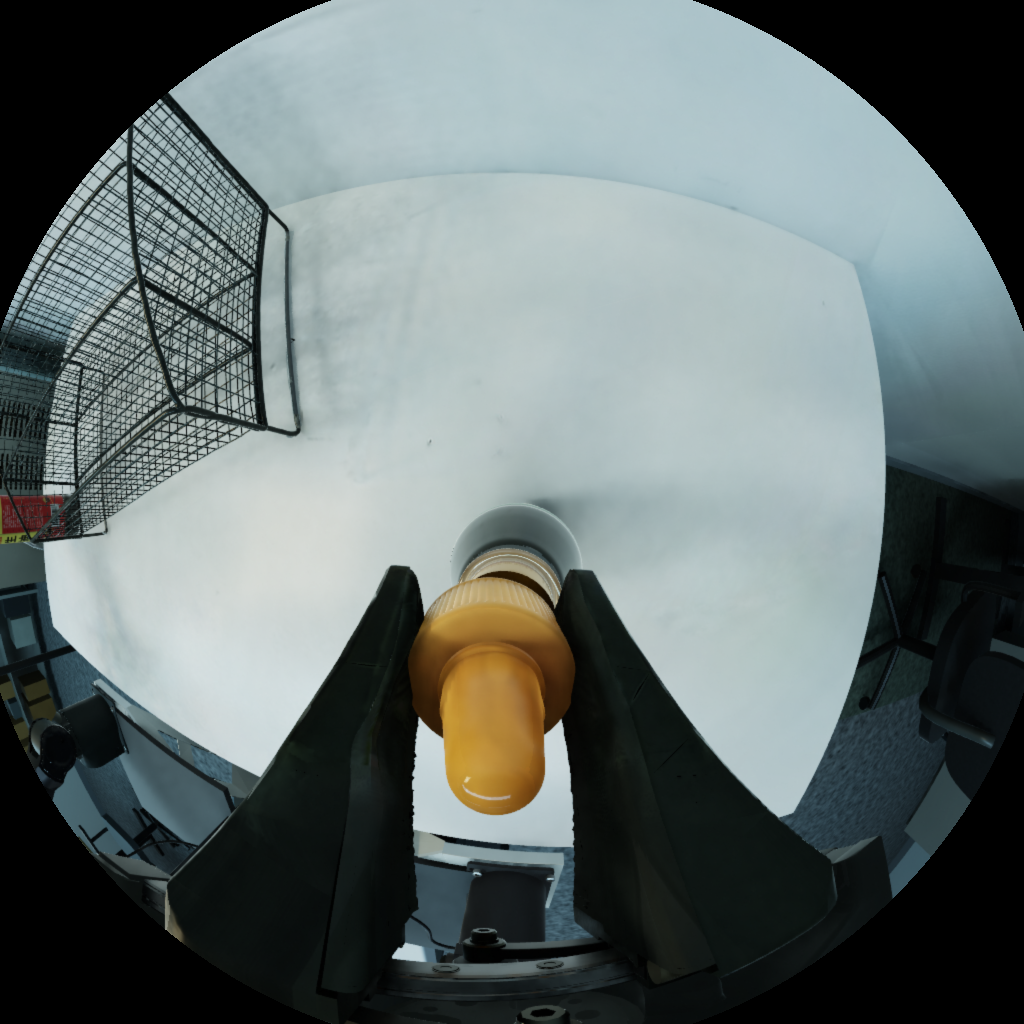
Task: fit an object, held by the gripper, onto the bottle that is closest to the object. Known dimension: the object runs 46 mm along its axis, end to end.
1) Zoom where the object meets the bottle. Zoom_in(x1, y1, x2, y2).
zoom_in(320, 500, 680, 860)
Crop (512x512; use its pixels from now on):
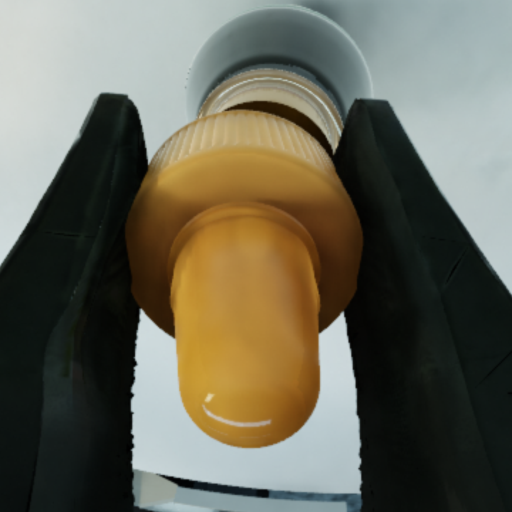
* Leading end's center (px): (241, 206)
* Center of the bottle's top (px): (261, 173)
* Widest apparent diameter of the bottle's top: 149 px
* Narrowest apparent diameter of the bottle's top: 139 px
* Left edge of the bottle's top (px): (189, 153)
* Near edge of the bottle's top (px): (280, 102)
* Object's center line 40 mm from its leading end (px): (249, 376)
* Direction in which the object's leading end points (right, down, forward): [-0.07, -0.03, 1.00]
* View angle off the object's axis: 22°
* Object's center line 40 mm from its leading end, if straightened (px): (191, 371)
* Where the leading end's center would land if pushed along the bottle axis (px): (247, 185)

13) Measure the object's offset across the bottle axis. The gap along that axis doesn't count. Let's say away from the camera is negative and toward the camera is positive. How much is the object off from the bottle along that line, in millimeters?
-3 mm

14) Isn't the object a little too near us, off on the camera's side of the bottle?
No

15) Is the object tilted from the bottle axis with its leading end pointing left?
Yes

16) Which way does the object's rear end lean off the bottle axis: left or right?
Right

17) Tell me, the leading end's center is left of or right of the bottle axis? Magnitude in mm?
Left, 2 mm

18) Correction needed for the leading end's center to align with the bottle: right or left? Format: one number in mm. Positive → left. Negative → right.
-2
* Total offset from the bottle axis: 3 mm
